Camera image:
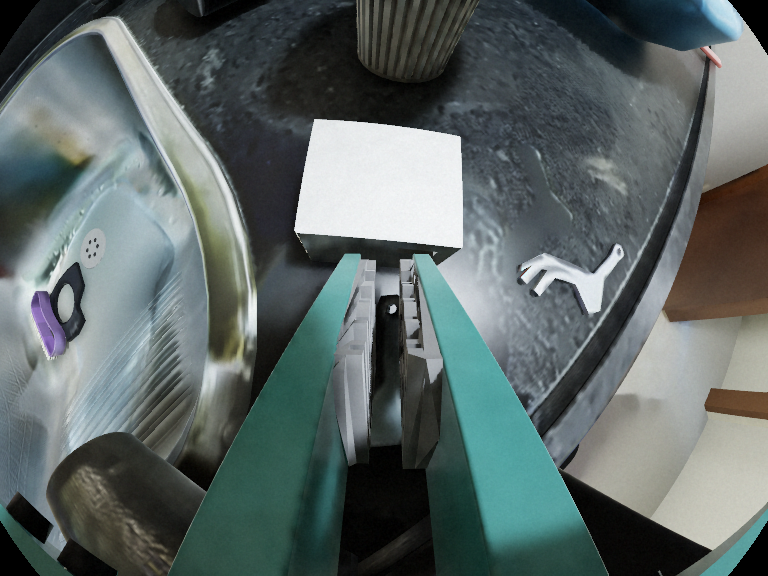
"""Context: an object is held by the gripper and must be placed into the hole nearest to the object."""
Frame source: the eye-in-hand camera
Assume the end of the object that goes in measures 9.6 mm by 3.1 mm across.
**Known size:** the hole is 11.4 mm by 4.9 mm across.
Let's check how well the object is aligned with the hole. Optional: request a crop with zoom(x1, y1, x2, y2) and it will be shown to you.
zoom(250, 210, 500, 460)
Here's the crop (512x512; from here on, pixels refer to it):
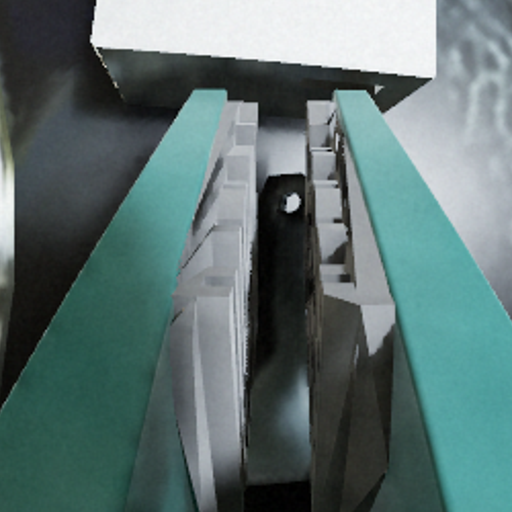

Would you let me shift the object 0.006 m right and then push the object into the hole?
Not yet. Twist the object 19° clockwise, as seen from its rear end. Then make that move, and slide it straight in.

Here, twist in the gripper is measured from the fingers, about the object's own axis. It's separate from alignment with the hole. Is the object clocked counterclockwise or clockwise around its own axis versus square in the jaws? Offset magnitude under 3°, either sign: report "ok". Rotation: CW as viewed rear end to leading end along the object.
counterclockwise

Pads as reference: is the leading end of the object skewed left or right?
right
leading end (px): (293, 173)
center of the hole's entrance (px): (340, 86)
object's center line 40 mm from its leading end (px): (273, 455)
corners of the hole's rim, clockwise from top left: (302, 78), (383, 86), (374, 94), (297, 86)
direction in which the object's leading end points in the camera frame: [0.07, -0.99, 0.13]
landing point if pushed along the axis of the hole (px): (299, 84)
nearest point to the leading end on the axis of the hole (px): (335, 175)
